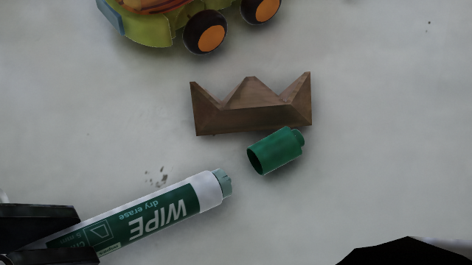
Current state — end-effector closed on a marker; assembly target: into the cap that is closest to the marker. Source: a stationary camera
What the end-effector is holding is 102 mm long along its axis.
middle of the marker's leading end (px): (231, 179)
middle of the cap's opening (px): (254, 161)
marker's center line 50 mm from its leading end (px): (133, 221)
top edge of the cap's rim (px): (247, 148)
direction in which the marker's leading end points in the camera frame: [0.84, -0.32, 0.43]
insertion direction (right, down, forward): [0.85, -0.45, 0.28]

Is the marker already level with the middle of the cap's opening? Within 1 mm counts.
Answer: no
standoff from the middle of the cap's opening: 16.0 mm
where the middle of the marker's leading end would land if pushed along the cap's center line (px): (258, 163)
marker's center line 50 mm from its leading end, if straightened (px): (136, 231)

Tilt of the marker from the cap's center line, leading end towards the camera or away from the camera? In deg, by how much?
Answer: away, 10.2°

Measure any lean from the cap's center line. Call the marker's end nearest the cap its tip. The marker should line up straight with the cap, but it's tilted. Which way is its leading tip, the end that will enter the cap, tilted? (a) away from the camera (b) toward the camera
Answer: a

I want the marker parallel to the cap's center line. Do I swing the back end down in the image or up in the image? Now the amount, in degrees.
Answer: down, 5.3°

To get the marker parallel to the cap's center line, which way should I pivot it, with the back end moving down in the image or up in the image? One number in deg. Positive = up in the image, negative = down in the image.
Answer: -5.3

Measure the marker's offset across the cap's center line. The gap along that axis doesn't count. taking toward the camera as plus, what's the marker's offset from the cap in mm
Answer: +4.2 mm

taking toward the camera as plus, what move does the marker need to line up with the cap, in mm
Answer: -4.2 mm
